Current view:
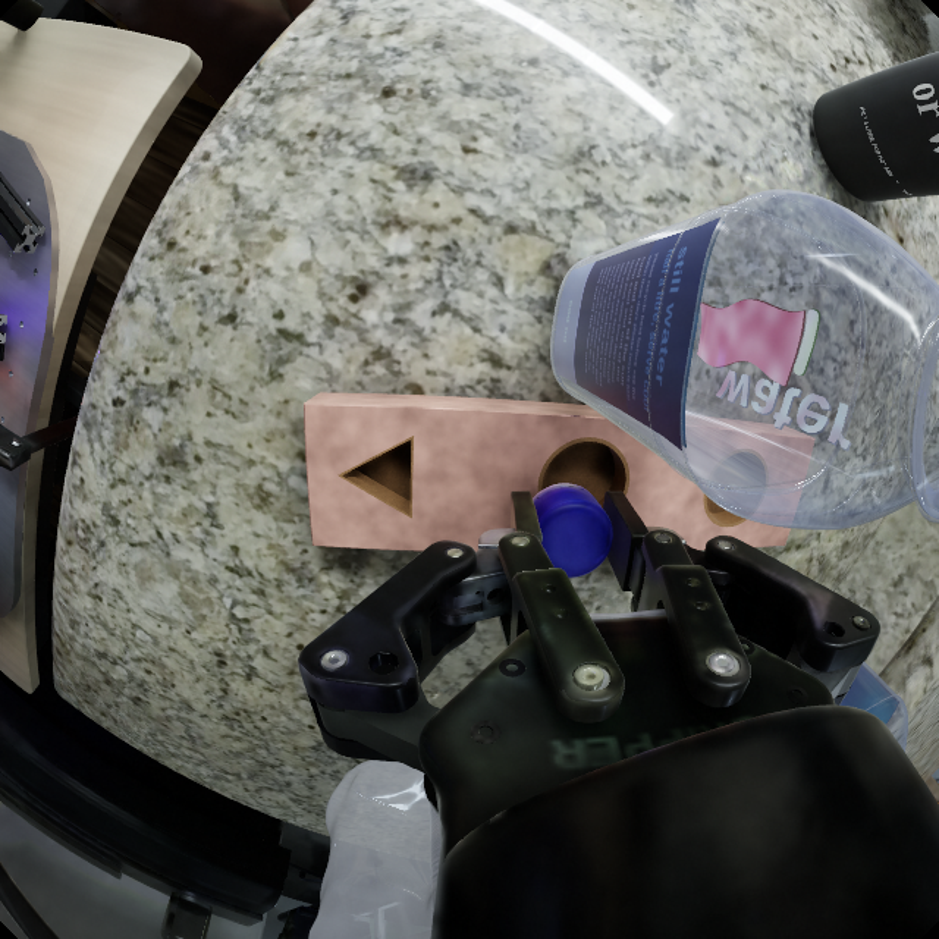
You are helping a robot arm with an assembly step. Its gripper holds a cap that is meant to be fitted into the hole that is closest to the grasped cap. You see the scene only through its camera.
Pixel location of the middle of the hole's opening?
(585, 484)

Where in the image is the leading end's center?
(562, 520)

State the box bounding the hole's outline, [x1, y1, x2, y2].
[542, 441, 625, 524]

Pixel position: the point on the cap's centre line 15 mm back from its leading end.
(570, 535)

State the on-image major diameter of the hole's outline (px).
89

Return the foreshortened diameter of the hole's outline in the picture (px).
78

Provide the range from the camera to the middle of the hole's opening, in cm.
18.4 cm

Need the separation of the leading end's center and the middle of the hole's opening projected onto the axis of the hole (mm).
9.5

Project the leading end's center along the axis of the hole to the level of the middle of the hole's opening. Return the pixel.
(556, 510)

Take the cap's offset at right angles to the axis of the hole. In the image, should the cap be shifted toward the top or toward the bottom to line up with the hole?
Toward the top

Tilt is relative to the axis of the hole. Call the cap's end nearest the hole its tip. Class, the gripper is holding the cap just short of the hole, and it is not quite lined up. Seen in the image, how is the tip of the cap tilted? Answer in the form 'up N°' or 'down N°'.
down 5°

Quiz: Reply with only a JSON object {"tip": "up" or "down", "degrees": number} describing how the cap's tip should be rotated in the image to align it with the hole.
{"tip": "up", "degrees": 5}

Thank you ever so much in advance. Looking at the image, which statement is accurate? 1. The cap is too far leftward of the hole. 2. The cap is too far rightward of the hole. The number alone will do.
1

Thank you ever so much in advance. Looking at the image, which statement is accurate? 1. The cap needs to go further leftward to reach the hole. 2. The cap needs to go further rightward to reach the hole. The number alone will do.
2

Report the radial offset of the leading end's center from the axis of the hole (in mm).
15.9
